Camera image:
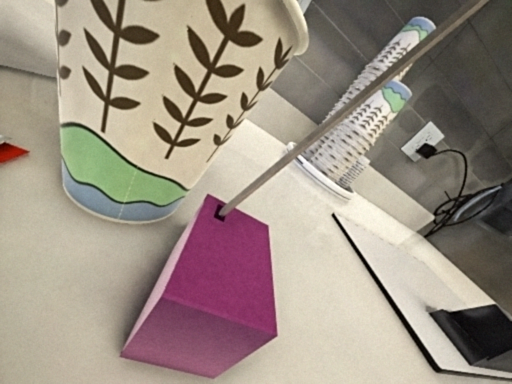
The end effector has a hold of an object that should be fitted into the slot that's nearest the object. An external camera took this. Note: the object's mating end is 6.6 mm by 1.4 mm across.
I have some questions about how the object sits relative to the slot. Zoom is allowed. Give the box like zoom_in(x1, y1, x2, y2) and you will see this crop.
zoom_in(170, 130, 290, 250)
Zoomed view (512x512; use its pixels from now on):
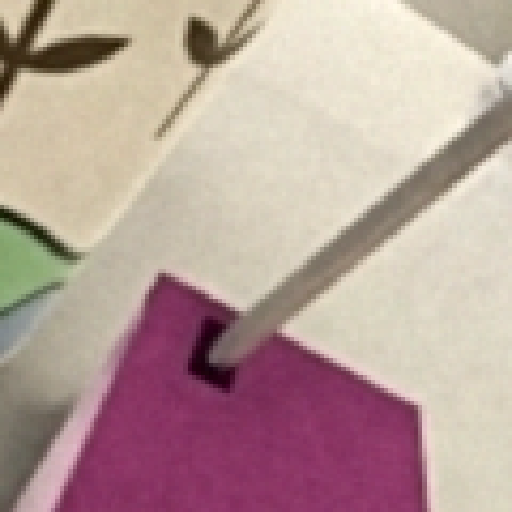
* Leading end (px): [214, 359]
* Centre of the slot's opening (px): [216, 352]
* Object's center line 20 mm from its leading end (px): [365, 234]
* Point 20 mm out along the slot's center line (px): [320, 203]
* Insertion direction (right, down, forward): [-0.55, 0.72, 0.42]
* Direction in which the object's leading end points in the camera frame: [-0.74, 0.60, 0.32]
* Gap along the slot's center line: 1.3 mm
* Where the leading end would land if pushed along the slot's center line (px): [208, 368]

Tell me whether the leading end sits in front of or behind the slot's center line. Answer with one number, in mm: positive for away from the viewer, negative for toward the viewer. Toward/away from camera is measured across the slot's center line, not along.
-3.0

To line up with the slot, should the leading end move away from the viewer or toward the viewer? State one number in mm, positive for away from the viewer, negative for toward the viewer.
3.0

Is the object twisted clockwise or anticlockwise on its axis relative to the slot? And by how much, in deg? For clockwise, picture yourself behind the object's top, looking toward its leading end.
2° clockwise

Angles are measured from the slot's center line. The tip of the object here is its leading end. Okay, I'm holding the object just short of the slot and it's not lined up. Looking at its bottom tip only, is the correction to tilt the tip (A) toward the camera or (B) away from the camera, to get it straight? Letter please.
B

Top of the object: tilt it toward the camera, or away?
Toward

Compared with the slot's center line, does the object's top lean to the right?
Yes

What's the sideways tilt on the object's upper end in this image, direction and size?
Right, 13°
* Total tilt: 14°
